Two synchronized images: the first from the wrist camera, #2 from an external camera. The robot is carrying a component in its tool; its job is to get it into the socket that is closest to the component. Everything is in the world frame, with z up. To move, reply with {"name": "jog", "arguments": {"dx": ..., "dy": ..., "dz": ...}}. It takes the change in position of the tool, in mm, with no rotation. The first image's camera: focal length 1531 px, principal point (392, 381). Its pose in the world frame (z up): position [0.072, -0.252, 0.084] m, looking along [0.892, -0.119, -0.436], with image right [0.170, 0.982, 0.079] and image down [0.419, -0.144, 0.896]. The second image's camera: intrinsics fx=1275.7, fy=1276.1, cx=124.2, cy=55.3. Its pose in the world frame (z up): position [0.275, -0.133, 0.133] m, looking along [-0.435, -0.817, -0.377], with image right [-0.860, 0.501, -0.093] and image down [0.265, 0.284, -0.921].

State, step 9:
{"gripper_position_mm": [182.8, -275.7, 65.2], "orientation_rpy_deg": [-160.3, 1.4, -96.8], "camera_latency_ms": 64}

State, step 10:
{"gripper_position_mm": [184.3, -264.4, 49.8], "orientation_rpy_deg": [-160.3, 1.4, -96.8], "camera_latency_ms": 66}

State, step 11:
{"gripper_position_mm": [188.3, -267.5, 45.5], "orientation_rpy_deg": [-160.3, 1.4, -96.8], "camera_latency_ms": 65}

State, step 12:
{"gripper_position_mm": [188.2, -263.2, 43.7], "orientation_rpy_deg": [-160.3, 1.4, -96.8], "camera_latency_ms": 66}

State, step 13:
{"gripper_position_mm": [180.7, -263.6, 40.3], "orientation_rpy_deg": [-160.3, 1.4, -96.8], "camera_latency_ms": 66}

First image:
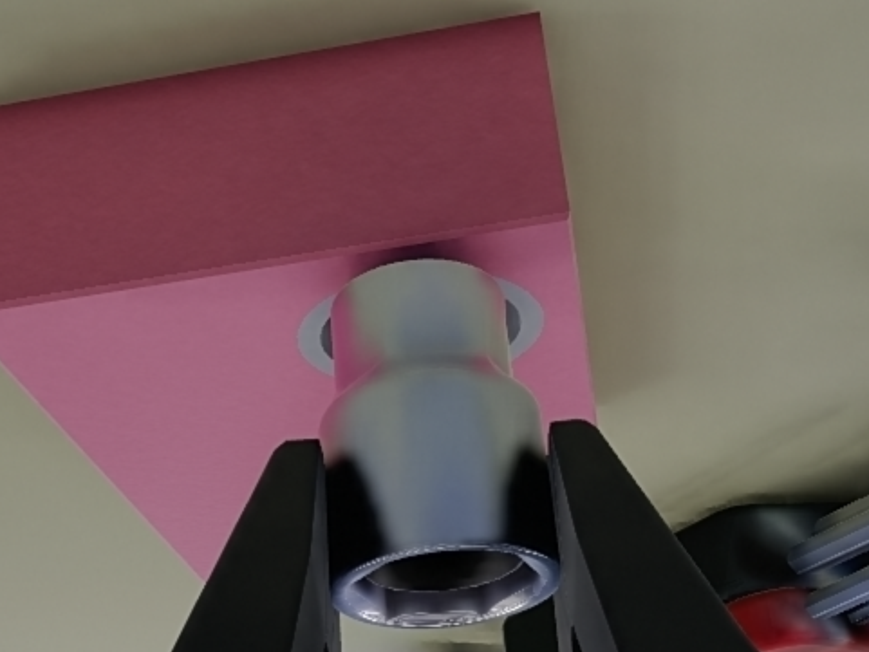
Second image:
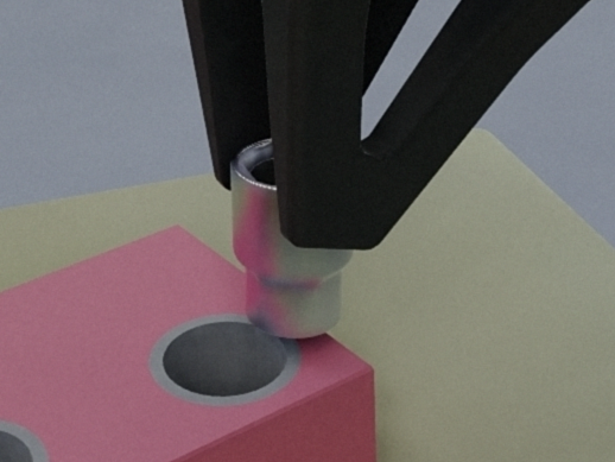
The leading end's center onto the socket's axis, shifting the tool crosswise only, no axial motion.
{"name": "jog", "arguments": {"dx": 11.8, "dy": -1.2, "dz": 0.0}}

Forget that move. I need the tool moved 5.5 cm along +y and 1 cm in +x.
{"name": "jog", "arguments": {"dx": 10.0, "dy": 55.0, "dz": 0.0}}

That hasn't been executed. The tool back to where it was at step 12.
{"name": "jog", "arguments": {"dx": 7.5, "dy": 0.4, "dz": 3.4}}
